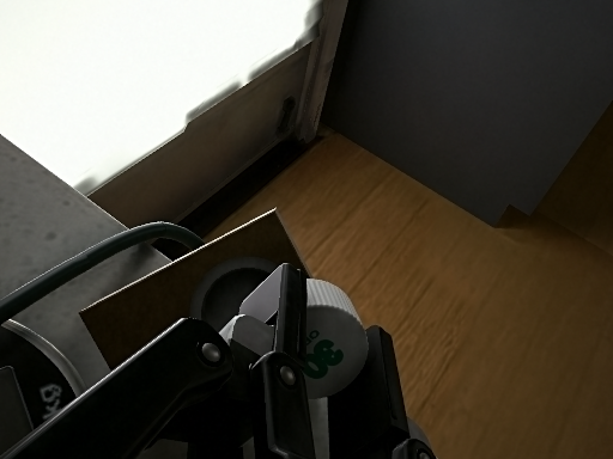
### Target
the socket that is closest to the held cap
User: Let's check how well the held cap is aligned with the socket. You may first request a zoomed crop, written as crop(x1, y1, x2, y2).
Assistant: crop(140, 79, 520, 459)
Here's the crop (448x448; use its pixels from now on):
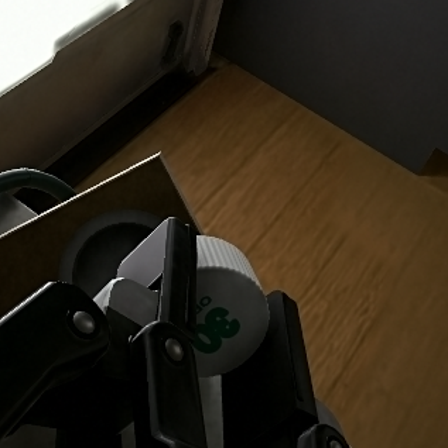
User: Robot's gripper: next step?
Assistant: Swing the held cap's tail end 8° left and 16° toward the top of the picture, pivoting on its leading end. Move the held cap 19.2 mm left and 4.0 mm toward the bottom of the picture. Then slide it straight in.
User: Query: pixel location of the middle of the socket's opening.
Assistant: (127, 277)
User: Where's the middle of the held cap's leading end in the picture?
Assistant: (195, 290)
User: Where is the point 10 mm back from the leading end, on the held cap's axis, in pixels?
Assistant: (202, 311)
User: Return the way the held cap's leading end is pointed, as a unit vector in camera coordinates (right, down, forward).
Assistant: [-0.17, -0.36, 0.92]
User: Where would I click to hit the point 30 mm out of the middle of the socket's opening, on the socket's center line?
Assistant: (118, 303)
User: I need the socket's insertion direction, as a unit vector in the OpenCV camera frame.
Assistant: [-0.02, -0.08, 1.00]
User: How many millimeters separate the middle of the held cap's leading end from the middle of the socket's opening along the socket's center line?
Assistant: Hard to tell when looking along the axis: probably 14 to 36 mm. A side view would settle it.
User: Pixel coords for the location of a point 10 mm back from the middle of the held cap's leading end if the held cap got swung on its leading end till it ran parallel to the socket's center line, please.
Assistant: (196, 300)
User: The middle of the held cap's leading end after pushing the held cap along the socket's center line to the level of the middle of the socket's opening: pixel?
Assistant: (192, 263)
